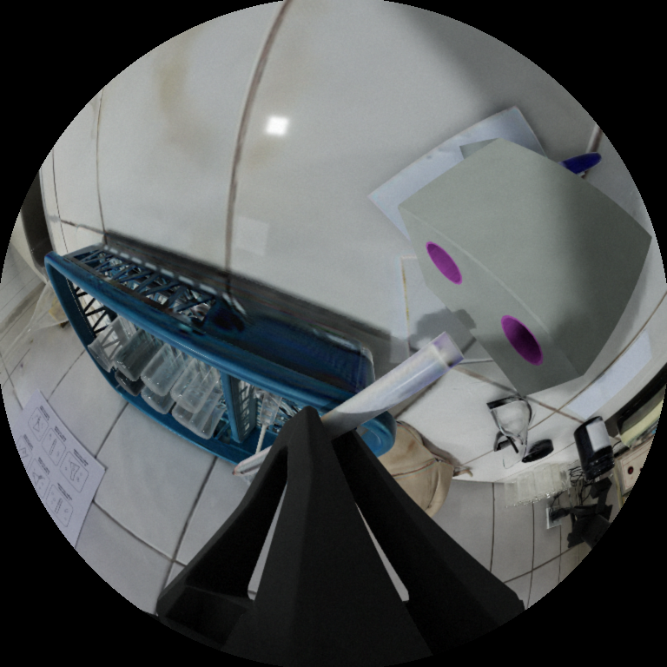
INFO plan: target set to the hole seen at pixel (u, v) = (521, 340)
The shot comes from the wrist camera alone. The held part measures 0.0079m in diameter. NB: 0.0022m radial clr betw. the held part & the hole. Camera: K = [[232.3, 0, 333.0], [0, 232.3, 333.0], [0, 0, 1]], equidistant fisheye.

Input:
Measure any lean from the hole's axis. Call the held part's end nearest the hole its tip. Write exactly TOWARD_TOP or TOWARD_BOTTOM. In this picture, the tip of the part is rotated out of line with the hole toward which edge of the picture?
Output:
TOWARD_BOTTOM
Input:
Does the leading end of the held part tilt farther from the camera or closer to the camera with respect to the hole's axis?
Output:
closer
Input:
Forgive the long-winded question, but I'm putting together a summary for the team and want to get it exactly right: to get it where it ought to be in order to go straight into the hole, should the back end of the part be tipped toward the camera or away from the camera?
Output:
Toward
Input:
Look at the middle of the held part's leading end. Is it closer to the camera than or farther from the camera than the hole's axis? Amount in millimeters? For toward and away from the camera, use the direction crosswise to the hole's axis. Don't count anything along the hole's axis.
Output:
3.3 mm farther
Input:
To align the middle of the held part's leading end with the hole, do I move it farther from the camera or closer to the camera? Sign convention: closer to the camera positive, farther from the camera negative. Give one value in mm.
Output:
3.3
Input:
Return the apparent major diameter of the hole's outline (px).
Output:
55
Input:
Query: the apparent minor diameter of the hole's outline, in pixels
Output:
21
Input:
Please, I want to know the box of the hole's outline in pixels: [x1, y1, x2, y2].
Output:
[502, 317, 541, 363]
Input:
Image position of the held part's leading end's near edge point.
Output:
(452, 344)
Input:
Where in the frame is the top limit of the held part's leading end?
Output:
(445, 330)
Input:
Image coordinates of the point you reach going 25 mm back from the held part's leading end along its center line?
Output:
(374, 399)
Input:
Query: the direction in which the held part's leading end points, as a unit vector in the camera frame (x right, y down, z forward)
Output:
[0.66, -0.60, -0.45]
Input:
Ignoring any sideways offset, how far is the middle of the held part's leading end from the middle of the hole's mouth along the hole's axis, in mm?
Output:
12.0 mm
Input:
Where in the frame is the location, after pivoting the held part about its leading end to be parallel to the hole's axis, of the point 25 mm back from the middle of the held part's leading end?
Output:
(369, 409)
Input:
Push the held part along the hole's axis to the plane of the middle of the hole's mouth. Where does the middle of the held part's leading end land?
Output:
(491, 312)
